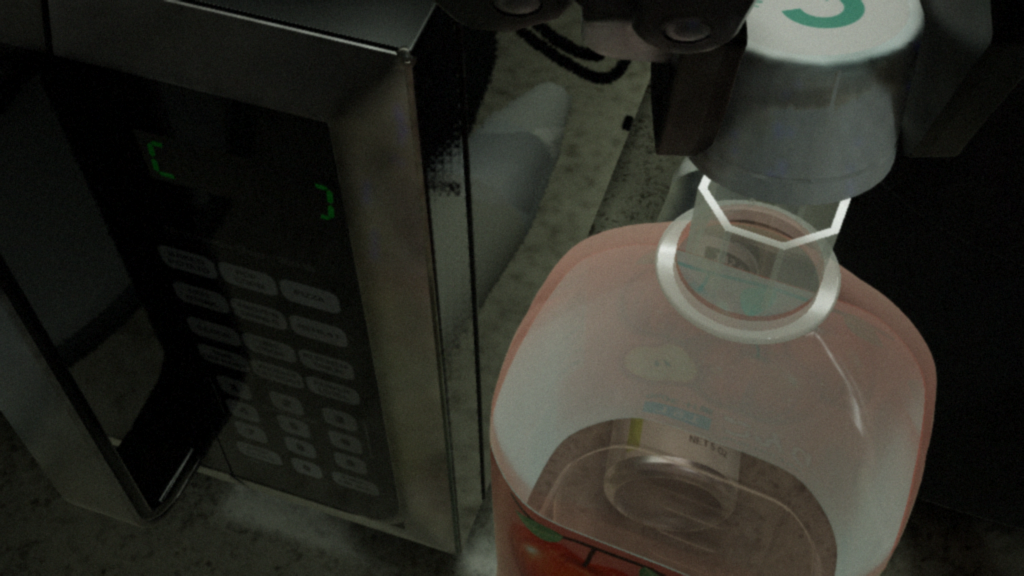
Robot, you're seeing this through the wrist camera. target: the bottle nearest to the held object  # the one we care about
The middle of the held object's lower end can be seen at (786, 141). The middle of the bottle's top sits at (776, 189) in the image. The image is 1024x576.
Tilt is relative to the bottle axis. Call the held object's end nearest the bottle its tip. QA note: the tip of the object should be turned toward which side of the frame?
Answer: Left

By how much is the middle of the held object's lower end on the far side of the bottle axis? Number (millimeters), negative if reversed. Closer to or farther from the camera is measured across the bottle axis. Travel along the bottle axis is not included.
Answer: -6

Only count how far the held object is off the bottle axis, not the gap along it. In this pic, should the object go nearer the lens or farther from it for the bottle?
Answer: Farther

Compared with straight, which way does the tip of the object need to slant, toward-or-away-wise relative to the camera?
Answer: Away from the camera

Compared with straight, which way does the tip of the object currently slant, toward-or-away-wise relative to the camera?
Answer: Toward the camera

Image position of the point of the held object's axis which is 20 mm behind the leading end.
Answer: (806, 23)

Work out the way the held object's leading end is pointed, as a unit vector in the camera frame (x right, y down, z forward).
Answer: [0.03, 0.72, 0.70]

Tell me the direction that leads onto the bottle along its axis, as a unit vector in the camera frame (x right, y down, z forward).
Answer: [0.00, 0.60, 0.80]

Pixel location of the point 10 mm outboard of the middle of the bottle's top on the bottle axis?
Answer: (788, 147)

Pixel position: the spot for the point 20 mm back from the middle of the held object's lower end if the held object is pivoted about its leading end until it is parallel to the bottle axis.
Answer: (815, 37)

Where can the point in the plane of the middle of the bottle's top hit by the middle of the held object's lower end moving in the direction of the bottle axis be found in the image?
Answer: (765, 216)
